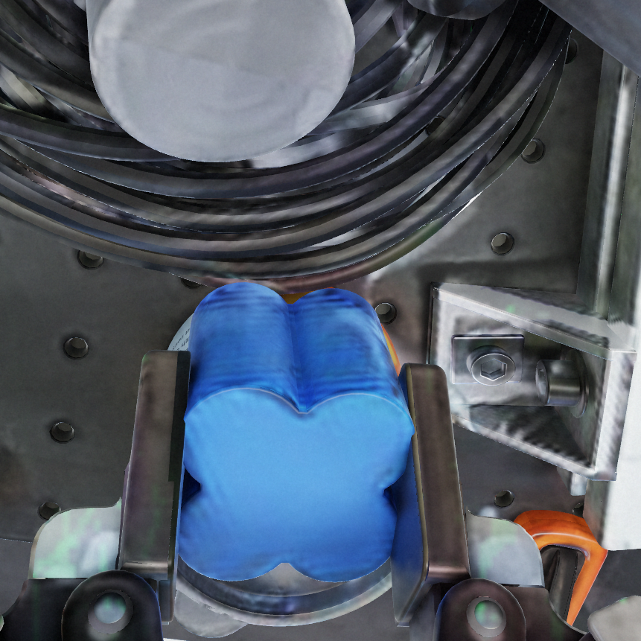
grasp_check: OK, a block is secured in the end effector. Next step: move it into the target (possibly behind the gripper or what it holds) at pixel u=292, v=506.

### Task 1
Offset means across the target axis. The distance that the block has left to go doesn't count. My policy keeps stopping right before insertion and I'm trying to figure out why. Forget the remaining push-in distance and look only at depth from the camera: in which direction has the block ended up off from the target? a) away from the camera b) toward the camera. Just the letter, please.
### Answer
b
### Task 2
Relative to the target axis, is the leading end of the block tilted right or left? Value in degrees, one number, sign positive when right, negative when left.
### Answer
0.4
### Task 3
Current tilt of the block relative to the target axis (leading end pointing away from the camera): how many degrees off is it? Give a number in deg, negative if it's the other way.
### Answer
-0.7
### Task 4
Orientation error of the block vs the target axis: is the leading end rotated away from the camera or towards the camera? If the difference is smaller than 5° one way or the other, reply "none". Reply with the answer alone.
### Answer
none
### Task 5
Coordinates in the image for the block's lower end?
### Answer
(282, 369)
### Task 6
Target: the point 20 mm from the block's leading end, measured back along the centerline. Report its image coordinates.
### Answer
(287, 423)
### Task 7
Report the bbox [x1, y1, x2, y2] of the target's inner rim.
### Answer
[155, 388, 423, 612]
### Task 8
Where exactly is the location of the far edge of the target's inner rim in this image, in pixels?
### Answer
(302, 611)
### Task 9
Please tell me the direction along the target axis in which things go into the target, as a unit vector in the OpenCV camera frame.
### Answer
[-0.13, -0.39, 0.91]
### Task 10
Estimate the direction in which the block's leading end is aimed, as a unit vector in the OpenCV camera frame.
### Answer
[-0.13, -0.40, 0.91]
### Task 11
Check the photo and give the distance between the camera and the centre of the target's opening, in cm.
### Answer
19.9 cm
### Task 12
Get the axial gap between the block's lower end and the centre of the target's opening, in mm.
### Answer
1.2
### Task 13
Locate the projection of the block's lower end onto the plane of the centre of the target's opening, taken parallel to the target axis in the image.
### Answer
(282, 367)
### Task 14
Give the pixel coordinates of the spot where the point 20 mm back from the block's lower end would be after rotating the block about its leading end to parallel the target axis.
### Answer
(288, 422)
